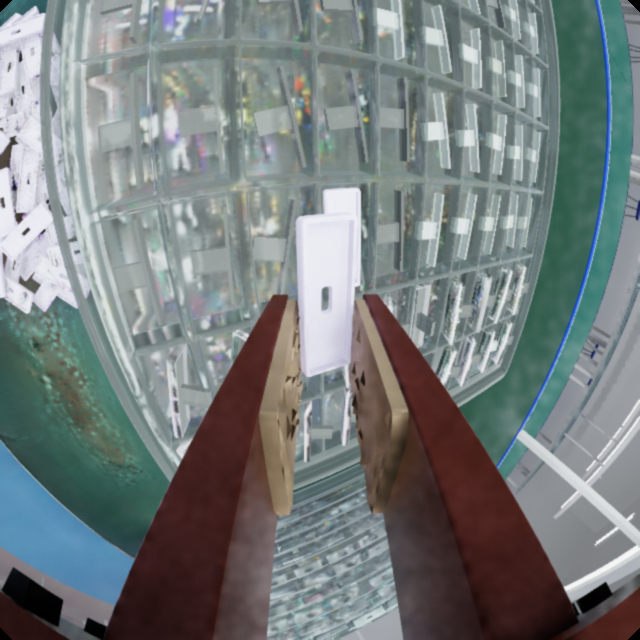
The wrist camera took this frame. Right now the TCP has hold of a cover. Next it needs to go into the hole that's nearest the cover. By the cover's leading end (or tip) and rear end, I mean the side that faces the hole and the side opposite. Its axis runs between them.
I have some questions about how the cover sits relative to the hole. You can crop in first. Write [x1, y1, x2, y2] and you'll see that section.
[130, 70, 410, 350]
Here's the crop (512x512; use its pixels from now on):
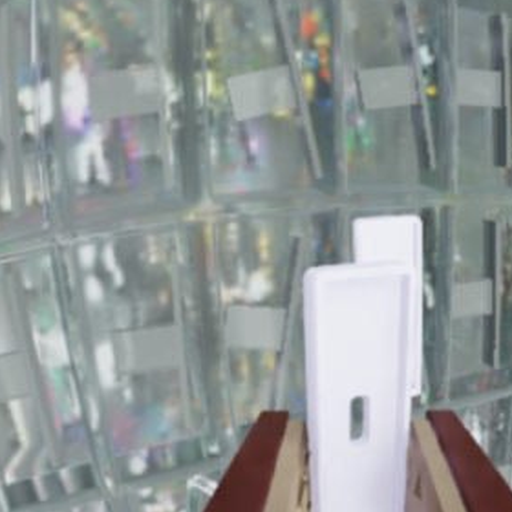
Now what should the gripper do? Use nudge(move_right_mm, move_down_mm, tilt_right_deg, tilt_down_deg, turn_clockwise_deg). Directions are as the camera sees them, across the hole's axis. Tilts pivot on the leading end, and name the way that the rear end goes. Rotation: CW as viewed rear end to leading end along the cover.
nudge(4.4, -0.3, 0, 0, -1)
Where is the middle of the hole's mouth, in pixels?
(285, 333)
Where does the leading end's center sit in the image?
(353, 415)
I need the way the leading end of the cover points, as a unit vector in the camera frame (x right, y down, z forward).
[-0.45, -0.44, 0.78]
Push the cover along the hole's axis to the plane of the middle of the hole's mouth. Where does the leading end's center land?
(261, 339)
